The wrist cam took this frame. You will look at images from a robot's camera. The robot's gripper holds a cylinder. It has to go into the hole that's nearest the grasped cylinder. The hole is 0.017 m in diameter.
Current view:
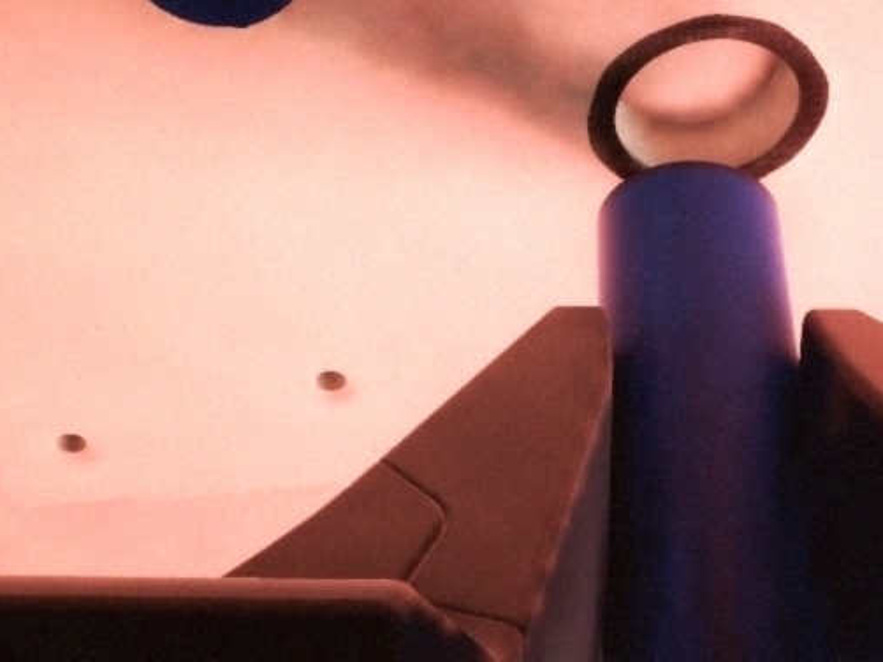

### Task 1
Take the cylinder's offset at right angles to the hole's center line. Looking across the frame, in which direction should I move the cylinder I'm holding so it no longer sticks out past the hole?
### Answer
To the right.
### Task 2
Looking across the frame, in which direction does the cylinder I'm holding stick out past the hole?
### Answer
To the left.
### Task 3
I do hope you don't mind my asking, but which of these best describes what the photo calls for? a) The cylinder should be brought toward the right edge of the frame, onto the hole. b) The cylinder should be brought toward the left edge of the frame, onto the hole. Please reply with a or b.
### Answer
a
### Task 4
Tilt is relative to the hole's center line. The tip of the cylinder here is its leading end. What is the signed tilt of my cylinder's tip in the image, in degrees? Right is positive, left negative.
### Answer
6°
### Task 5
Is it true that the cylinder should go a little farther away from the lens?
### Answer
No
